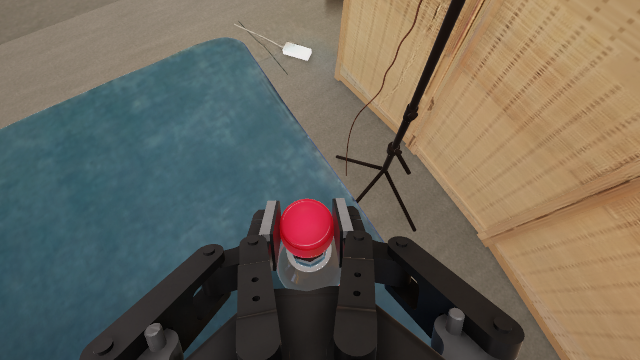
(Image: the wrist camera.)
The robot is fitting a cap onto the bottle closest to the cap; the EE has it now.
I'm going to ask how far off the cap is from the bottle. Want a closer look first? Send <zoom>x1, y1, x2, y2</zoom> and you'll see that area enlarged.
<zoom>250, 190, 360, 300</zoom>
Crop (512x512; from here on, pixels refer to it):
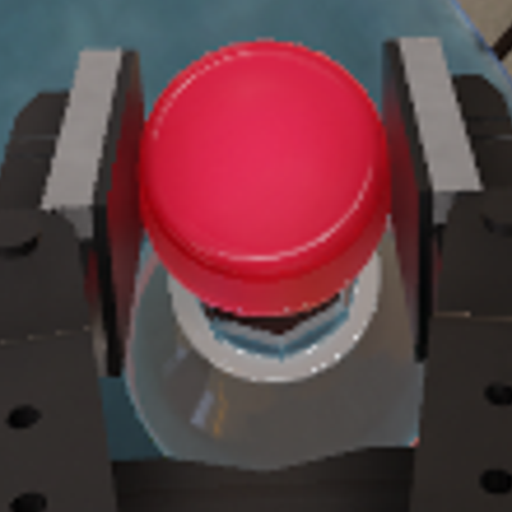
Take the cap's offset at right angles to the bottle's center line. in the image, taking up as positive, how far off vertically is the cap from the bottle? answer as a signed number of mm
+3.7 mm
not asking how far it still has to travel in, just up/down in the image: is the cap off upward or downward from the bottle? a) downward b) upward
b
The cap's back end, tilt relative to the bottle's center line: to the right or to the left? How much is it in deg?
Right, 1.0°
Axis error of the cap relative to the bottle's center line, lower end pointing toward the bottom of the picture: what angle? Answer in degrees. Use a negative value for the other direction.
1.6
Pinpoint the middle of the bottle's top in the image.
(270, 249)
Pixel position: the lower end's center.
(266, 191)
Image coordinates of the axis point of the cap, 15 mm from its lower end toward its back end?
(263, 158)
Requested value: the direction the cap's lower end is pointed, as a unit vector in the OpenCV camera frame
[-0.02, 0.42, 0.91]
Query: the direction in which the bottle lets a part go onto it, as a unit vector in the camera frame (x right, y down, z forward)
[0.00, 0.40, 0.92]
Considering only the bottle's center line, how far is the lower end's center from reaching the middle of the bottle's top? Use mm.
Unclear when looking along the axis: probably 13 to 34 mm. A side view would help.
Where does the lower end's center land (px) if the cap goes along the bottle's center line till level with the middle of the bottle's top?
(271, 223)
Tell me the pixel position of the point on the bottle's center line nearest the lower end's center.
(265, 220)
